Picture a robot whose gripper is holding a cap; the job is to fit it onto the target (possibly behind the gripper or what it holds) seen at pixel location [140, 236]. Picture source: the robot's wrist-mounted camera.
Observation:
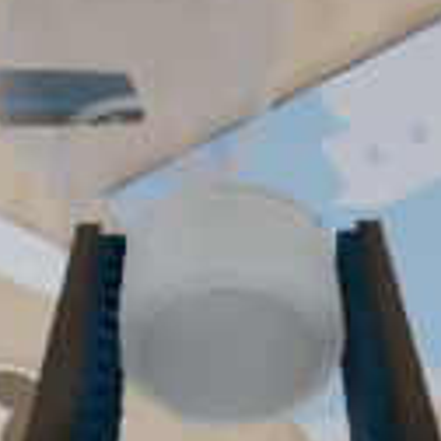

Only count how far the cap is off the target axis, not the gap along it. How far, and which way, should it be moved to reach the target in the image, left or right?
14.0 mm left
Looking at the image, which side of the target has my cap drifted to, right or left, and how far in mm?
Right, 14.0 mm
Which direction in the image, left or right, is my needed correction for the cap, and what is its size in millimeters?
Left, 14.0 mm
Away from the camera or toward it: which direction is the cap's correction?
Away from the camera.
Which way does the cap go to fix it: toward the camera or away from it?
Away from the camera, 3.9 mm.
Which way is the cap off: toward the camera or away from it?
Toward the camera, 3.9 mm.
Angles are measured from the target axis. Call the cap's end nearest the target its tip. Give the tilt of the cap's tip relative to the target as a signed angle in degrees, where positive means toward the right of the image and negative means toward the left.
+5°
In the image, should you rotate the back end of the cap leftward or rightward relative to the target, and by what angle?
Rightward, 5°
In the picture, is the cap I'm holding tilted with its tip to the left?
No
